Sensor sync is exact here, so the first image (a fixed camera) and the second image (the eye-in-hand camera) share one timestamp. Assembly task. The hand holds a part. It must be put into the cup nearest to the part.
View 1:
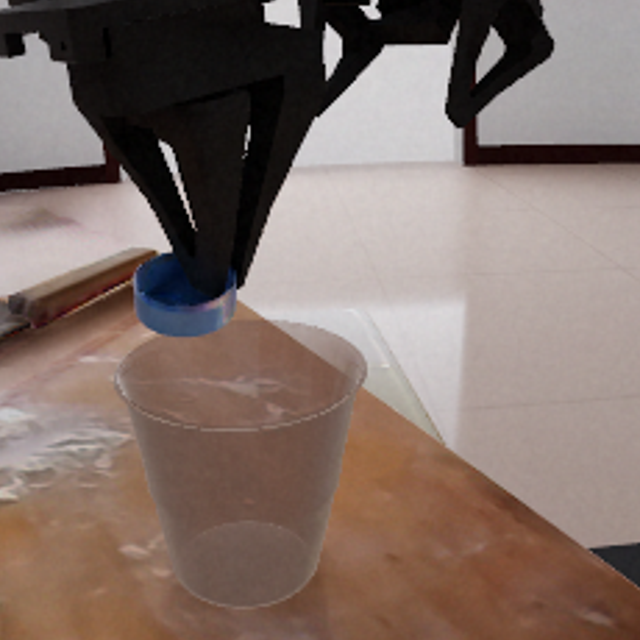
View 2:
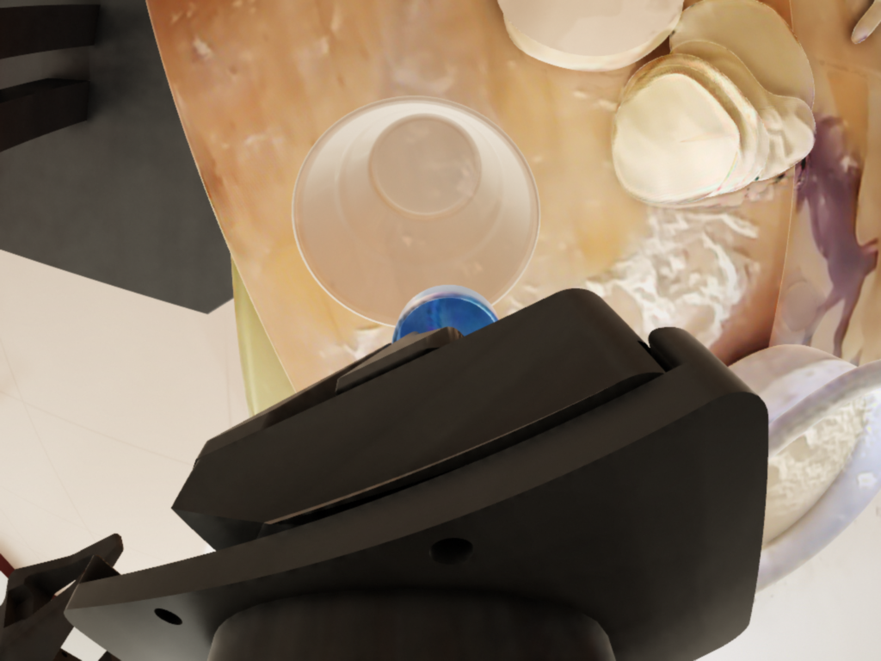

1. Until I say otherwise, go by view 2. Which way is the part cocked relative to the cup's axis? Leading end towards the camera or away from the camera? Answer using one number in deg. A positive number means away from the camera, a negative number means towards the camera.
15.8
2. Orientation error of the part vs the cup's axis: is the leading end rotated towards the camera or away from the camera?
away
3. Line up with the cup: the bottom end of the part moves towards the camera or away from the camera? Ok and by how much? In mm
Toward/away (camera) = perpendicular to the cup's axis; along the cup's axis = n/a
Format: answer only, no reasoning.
34 mm towards
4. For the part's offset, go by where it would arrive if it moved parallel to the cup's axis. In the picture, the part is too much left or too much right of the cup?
Too much right
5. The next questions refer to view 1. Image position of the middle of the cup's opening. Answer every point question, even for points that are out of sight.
[239, 365]
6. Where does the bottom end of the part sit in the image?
[185, 308]
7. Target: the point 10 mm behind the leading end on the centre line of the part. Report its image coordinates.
[184, 283]
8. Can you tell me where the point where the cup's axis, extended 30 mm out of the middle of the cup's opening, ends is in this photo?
[234, 266]
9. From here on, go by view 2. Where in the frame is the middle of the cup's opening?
[413, 223]
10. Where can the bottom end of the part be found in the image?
[448, 336]
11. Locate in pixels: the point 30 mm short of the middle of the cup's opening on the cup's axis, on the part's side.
[405, 267]
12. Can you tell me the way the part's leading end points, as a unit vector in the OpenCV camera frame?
[0.02, -0.30, 0.95]
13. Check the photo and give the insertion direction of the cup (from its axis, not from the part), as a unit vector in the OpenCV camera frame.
[0.01, -0.55, 0.84]
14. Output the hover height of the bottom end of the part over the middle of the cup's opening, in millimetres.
7
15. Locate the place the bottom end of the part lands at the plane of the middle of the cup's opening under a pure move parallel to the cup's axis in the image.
[448, 324]
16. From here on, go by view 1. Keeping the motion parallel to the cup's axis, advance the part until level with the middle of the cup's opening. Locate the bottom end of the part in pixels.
[187, 327]
